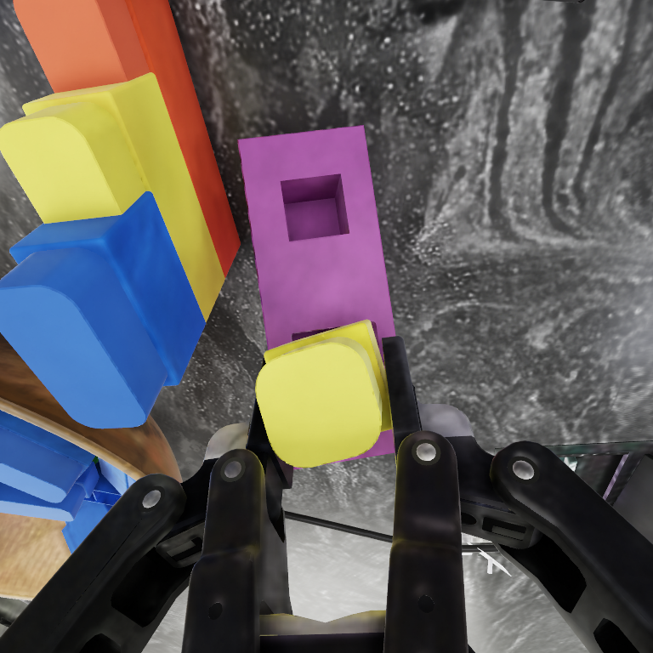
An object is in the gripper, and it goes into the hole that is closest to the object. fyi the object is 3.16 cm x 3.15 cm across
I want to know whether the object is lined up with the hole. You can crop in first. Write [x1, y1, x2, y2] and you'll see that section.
[250, 220, 460, 430]
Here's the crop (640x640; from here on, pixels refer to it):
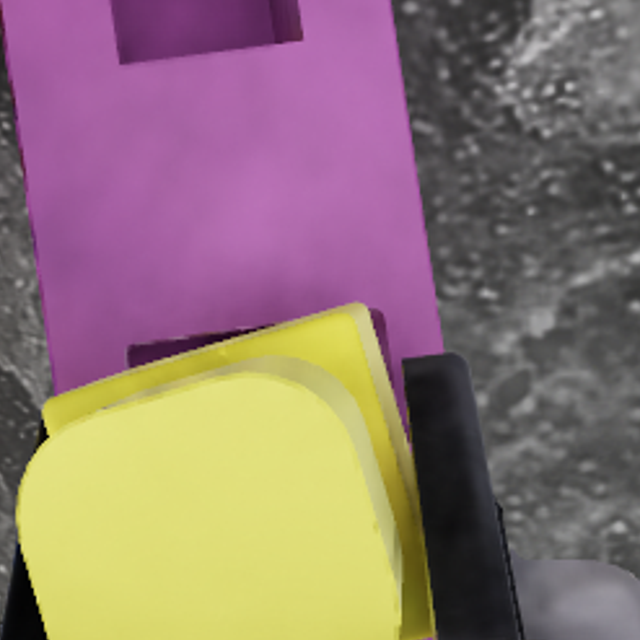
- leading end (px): (278, 457)
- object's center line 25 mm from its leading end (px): (254, 492)
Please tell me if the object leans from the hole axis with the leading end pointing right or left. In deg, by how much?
12 deg right
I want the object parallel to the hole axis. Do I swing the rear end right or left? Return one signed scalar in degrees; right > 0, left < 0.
12
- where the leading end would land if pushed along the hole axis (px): (273, 452)
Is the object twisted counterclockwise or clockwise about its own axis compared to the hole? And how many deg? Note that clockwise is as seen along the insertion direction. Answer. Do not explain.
8 deg counterclockwise
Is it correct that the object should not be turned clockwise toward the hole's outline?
No
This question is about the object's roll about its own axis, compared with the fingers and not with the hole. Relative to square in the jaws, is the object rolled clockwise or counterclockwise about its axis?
counterclockwise
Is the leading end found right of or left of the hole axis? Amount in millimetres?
0.1 mm right
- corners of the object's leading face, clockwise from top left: (123, 370), (364, 298), (438, 546), (195, 611)
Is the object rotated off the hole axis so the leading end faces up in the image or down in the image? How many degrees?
4 deg up
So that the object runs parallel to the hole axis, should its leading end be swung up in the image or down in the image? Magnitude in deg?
4 deg down
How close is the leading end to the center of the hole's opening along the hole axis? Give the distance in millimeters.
Unclear when looking along the axis: roughly 3 to 20 mm. A side view would settle it.
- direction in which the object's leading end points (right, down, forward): [0.14, -0.04, 0.99]
